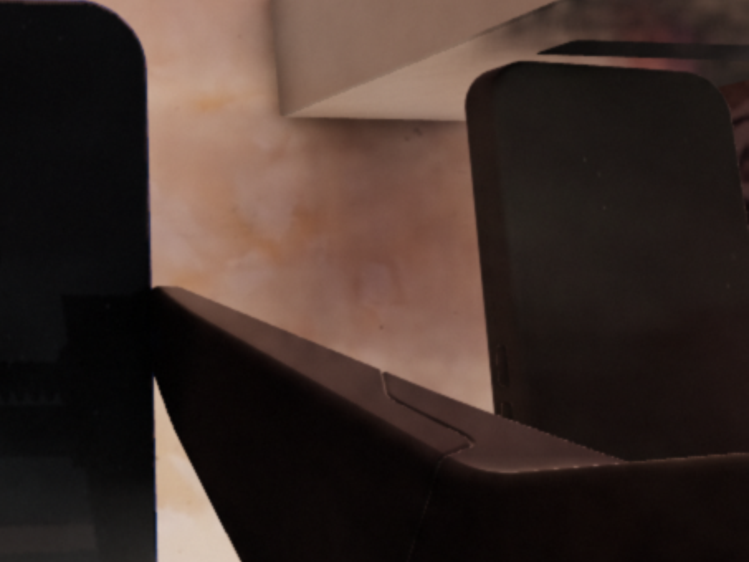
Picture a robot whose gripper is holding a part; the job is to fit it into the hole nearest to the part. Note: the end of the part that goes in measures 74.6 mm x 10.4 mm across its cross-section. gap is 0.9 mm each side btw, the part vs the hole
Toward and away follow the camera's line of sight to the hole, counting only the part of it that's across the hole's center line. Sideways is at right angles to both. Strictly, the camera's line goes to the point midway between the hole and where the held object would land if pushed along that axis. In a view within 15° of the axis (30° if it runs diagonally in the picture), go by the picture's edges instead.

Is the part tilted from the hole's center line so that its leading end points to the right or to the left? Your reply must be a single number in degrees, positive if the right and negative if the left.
1

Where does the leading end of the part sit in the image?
(592, 69)

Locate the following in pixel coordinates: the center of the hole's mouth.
(677, 51)

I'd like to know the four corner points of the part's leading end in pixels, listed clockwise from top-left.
(479, 68), (512, 57), (707, 70), (665, 80)

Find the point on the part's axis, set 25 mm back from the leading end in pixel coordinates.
(602, 155)

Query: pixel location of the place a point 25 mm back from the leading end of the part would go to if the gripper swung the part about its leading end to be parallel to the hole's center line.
(605, 155)

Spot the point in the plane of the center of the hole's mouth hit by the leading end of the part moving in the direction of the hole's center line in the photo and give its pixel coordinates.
(589, 53)

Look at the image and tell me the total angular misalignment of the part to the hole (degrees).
1

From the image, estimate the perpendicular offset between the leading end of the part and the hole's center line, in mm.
23
